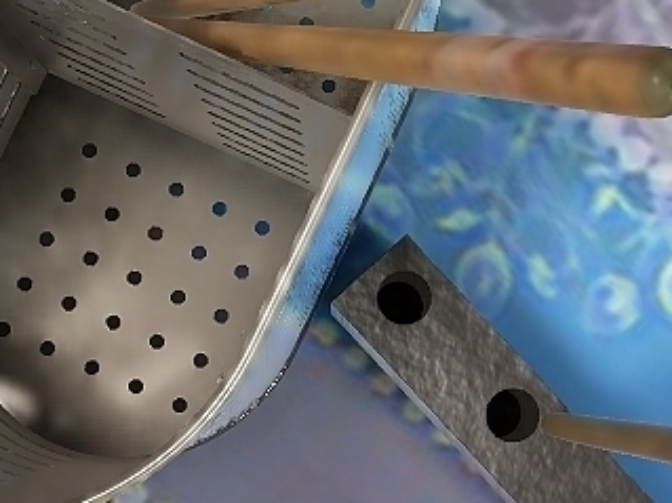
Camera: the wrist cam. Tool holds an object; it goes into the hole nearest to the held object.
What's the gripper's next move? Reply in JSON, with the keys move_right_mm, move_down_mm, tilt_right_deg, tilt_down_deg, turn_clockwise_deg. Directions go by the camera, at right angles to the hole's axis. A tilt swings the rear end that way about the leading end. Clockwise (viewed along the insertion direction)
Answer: {"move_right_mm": -6.7, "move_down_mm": -1.6, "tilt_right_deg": -9, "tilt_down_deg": -1, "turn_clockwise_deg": 0}
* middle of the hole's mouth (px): (512, 415)
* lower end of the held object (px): (548, 423)
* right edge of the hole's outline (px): (539, 415)
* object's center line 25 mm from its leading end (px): (588, 429)
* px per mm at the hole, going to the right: 5.1
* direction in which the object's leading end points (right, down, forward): [-0.31, 0.04, 0.95]
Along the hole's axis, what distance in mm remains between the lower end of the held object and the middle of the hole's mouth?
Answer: Hard to tell from nearly end-on: about 0 to 10 mm. A side view would settle it.
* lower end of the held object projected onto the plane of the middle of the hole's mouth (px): (547, 423)
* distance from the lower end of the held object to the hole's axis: 6.9 mm
